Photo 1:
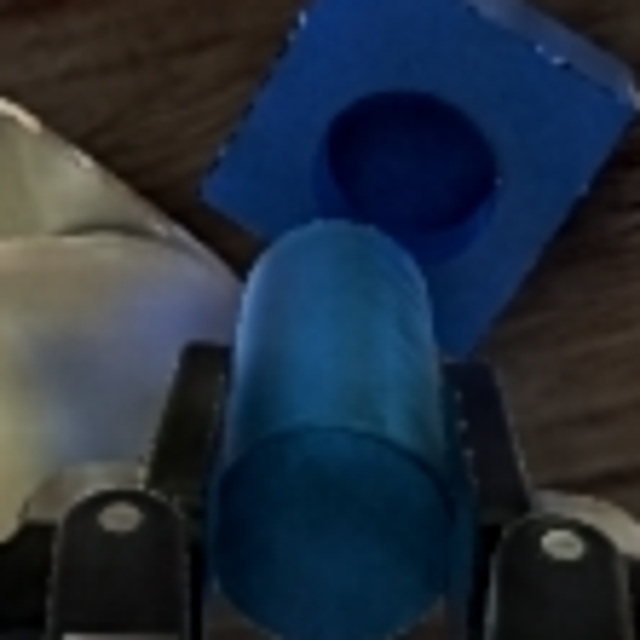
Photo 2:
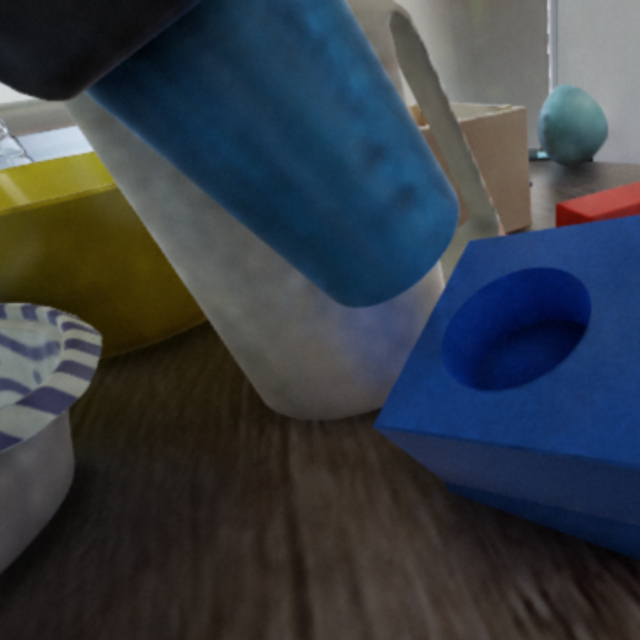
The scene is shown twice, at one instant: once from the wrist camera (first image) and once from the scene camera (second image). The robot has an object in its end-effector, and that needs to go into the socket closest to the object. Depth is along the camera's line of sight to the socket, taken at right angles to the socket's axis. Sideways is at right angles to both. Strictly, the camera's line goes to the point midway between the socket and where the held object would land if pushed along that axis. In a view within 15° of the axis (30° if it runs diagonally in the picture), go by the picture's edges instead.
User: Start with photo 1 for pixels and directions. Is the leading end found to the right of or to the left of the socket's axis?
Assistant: Left
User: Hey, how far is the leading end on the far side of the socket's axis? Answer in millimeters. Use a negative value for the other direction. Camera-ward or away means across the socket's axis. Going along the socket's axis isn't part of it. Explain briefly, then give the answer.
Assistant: Photo 1: leading end at [336, 305], socket at [403, 180]
Photo 2: leading end at [389, 242], socket at [511, 324]
Let g be the gap along the axis, d the offset away from photo 1's camera, and s the offset to the right in photo 1
s ≈ -3.9 mm
In photo 1 it looks 22.1 mm out along the axis: 0.34 g + 0.94 d + 0.02 s = 22.1
In photo 2 it looks 23.7 mm out along the axis: 0.76 g + 0.29 d - 0.58 s = 23.7
Solving: g = 22.3 mm, d = 15.5 mm
=> 15.5
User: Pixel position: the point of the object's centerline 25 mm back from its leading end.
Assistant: [334, 385]
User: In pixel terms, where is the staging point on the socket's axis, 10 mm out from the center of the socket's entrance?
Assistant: [397, 200]
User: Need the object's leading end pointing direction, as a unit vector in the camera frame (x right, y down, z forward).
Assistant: [0.03, -0.21, 0.98]
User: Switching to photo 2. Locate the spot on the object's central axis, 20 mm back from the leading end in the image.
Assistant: [302, 138]
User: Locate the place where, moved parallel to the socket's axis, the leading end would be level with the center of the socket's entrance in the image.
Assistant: [449, 324]
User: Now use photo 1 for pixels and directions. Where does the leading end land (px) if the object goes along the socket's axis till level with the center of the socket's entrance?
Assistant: [356, 251]
